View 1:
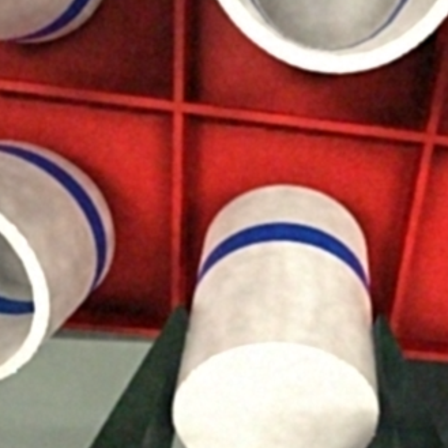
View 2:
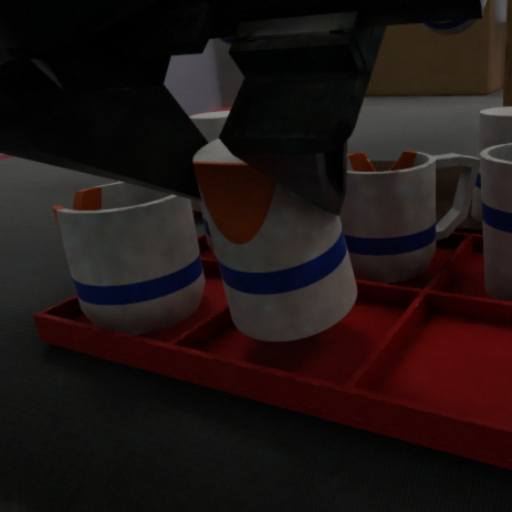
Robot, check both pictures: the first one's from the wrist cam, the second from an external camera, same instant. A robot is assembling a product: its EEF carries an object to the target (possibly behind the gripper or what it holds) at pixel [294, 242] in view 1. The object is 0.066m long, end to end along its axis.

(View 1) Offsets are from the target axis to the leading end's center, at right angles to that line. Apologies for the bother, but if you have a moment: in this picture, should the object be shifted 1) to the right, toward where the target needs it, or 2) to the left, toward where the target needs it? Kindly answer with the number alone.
1
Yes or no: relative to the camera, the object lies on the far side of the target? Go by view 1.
Yes
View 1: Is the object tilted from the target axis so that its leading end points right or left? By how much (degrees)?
0 degrees
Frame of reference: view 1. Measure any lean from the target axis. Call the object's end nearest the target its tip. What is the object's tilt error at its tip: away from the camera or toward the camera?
The tip is off by 11° toward the camera.
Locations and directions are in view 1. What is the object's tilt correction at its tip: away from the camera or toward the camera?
The tip needs 11° away from the camera.
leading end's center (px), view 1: (285, 260)
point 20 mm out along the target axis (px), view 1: (293, 264)
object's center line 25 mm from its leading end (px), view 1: (283, 307)
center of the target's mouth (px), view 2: (305, 316)
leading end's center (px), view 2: (294, 299)
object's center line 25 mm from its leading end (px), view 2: (281, 247)
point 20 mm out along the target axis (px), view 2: (300, 272)
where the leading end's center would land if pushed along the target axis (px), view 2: (296, 318)
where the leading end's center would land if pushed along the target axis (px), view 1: (286, 251)
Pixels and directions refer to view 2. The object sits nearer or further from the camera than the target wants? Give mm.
Nearer, 1.3 mm.
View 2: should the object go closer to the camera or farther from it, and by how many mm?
farther from the camera, 1.3 mm
